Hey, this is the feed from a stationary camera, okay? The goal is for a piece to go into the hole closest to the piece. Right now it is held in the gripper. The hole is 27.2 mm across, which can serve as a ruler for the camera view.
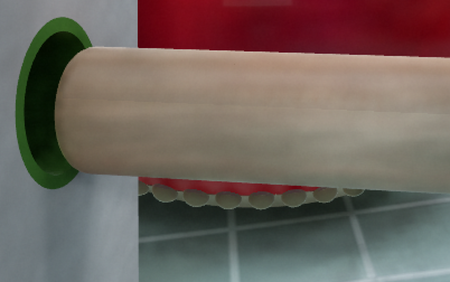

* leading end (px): [79, 109]
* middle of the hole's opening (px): [63, 103]
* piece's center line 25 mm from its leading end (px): [207, 115]
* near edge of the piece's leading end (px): [48, 108]
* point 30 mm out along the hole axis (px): [221, 112]
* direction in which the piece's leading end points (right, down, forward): [-1.00, -0.04, -0.01]
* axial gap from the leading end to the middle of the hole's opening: 1.5 mm
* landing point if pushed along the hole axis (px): [71, 109]
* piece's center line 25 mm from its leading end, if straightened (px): [207, 116]

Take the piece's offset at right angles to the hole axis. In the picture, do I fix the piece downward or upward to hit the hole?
Fix it upward in the picture.

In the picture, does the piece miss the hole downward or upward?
It misses downward in the picture.

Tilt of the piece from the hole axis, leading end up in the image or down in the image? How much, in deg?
1° down

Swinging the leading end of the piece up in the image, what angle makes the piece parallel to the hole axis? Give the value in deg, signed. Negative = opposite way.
1

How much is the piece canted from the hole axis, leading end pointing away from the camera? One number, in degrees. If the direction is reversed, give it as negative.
1

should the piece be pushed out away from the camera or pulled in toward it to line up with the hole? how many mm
pulled in toward the camera, 3.6 mm
